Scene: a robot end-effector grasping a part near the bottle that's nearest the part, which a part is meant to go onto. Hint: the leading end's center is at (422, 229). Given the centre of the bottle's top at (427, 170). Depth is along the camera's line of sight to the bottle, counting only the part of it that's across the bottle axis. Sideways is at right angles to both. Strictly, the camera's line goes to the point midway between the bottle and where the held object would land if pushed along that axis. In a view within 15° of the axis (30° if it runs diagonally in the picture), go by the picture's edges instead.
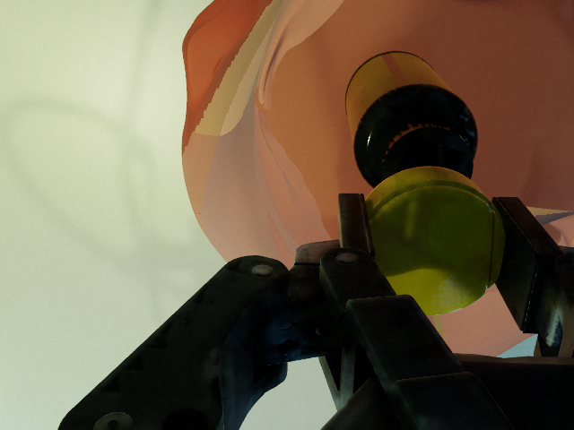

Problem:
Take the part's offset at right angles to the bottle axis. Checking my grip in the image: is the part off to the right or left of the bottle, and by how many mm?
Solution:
Left, 8.8 mm

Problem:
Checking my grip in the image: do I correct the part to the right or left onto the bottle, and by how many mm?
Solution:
Right, 8.8 mm

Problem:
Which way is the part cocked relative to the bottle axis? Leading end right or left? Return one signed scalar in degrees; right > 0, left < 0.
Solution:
-1

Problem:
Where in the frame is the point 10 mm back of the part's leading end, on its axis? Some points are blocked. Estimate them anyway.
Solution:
(429, 245)

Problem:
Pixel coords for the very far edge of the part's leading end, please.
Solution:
(445, 281)

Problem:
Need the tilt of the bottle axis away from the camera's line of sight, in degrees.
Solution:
24

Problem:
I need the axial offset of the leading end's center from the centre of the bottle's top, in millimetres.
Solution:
43.8

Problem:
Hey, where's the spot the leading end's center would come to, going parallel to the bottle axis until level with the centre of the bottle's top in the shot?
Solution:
(402, 174)
